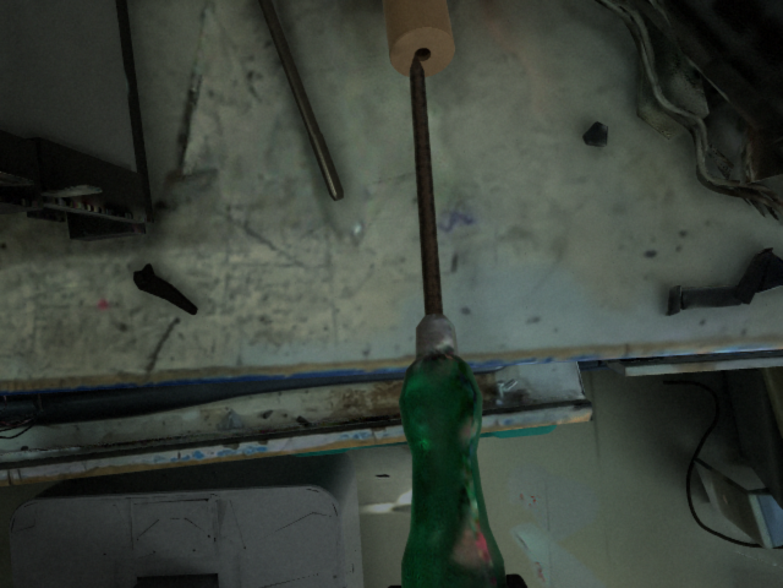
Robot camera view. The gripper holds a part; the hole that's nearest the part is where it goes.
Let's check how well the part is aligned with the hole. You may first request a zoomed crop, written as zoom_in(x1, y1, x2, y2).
zoom_in(370, 20, 500, 150)
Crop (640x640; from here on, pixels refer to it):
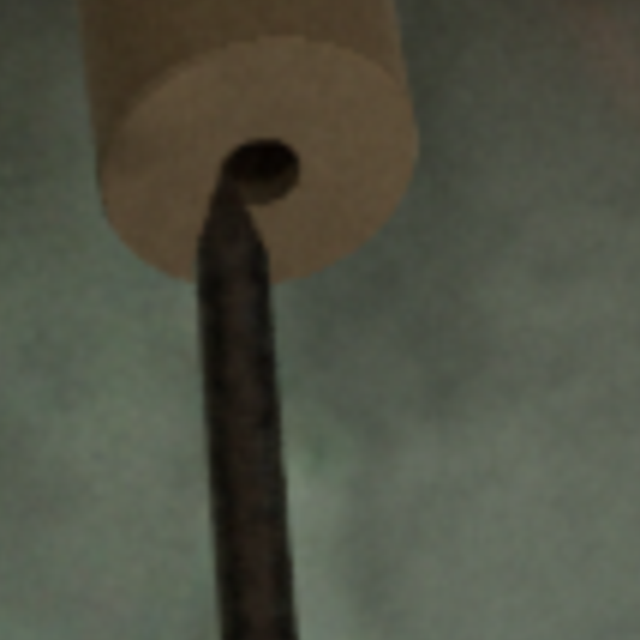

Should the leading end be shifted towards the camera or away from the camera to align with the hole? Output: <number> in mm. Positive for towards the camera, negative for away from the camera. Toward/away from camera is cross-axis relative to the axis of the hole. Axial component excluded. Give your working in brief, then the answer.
Leading end at [225, 188], hole at [258, 173]
Gap along the axis ≈ 5.0 mm
Pushed straight in, it lands at [217, 129]
Its miss has a component of 51.8 px towards the camera
Scale that way ≈ 11.12 px/mm
Offset = 51.8 / 11.12 = 4.7 mm
So: -4.7

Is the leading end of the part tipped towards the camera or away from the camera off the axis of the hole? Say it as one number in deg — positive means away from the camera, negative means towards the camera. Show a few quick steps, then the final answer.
Leading end at [225, 188]
30 mm back along its center line: [253, 563]
If it were straight, that would be at [281, 562]
The difference has a component of 3.9 px towards the camera
At about 9.94 px/mm, that's 3.9 / 9.94 = 0.4 mm
Its back end leans asin(0.4 / 30) = 1° that way, so its leading end points away from the camera
So: 1

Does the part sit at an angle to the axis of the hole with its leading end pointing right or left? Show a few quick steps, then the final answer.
Leading end at [225, 188]
30 mm back along its center line: [253, 563]
If it were straight, that would be at [281, 562]
The difference has a component of 28.1 px left
At about 16.09 px/mm, that's 28.1 / 16.09 = 1.7 mm
Its back end leans asin(1.7 / 30) = 3° that way, so its leading end points right
So: right

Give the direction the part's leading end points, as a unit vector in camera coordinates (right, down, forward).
[-0.04, -0.93, 0.38]
